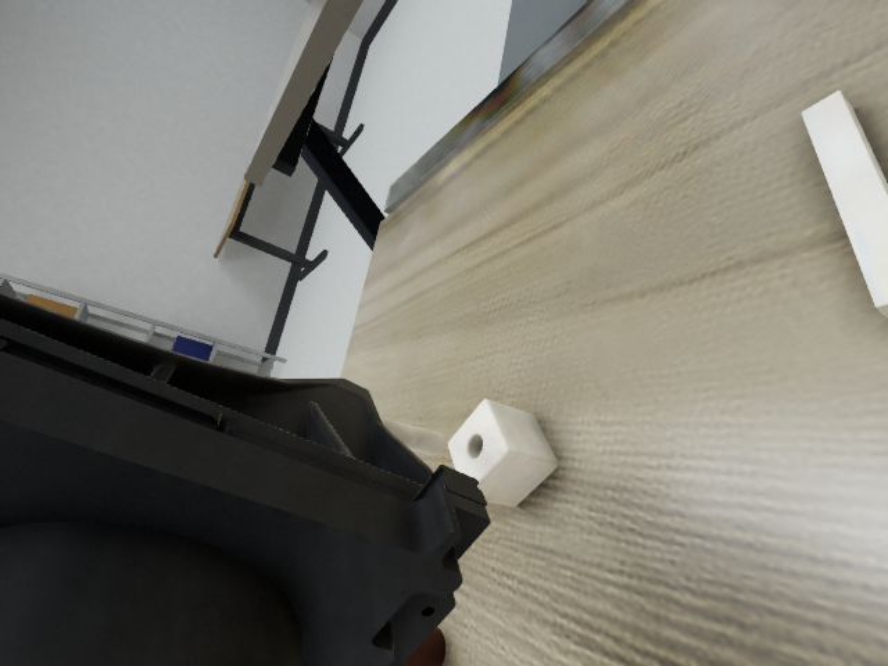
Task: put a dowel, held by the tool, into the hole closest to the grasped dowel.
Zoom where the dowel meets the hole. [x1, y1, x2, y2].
[330, 350, 500, 520]
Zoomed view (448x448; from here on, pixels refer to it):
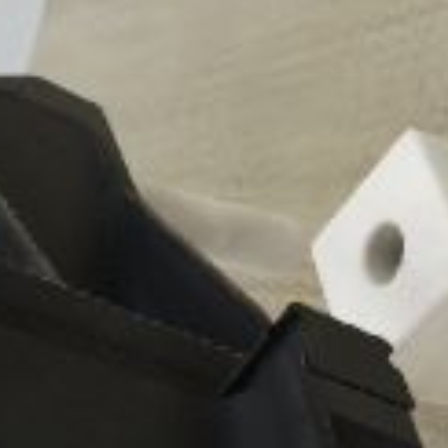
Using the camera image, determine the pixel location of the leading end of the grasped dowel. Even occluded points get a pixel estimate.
(284, 248)
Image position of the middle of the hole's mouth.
(380, 252)
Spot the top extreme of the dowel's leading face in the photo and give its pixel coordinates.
(291, 218)
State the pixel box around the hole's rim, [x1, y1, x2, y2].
[360, 219, 401, 286]
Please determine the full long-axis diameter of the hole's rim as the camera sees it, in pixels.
67
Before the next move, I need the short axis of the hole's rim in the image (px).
40
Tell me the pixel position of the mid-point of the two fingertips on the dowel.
(39, 125)
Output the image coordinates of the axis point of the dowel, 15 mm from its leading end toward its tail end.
(209, 230)
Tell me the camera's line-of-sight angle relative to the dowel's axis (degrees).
46.9
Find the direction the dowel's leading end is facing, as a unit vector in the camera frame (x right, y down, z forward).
[0.70, 0.32, 0.64]
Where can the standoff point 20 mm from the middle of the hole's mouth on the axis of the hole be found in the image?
(273, 225)
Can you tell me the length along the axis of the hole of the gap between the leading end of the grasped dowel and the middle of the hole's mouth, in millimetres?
15.5
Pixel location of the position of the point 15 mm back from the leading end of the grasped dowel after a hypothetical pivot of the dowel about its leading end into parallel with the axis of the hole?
(199, 226)
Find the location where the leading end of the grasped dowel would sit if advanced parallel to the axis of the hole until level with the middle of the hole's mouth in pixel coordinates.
(366, 268)
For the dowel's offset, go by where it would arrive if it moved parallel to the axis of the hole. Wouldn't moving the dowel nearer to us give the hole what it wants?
Yes
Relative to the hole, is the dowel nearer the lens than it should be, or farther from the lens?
Farther
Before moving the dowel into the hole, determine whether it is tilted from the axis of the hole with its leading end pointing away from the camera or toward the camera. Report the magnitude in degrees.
10.8 degrees away
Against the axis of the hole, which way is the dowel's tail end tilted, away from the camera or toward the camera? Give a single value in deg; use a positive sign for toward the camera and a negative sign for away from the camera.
10.8
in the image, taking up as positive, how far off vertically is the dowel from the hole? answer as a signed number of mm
-2.9 mm
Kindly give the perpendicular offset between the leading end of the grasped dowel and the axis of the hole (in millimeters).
3.9
